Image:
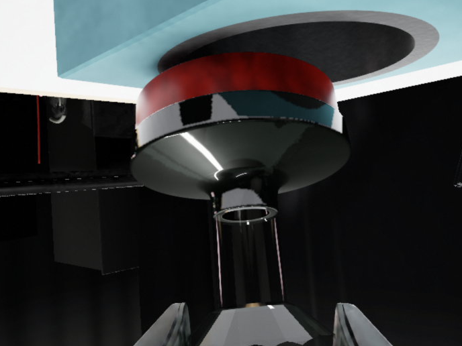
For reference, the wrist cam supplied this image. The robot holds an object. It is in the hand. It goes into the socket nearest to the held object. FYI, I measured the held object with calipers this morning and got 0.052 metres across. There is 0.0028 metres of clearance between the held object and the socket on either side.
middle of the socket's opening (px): (294, 64)
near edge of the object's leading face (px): (222, 52)
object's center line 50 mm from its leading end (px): (254, 318)
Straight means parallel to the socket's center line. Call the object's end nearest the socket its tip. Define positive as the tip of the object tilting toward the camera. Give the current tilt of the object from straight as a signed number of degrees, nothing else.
-18
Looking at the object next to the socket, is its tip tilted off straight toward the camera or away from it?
Its tip is tilted off away from the camera.
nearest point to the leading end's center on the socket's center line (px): (297, 104)
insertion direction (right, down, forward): [-0.08, -1.00, 0.06]
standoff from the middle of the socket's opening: 10.3 mm
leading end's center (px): (236, 109)
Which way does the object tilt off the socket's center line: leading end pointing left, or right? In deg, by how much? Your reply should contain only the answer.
left, 2°
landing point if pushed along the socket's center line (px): (233, 69)
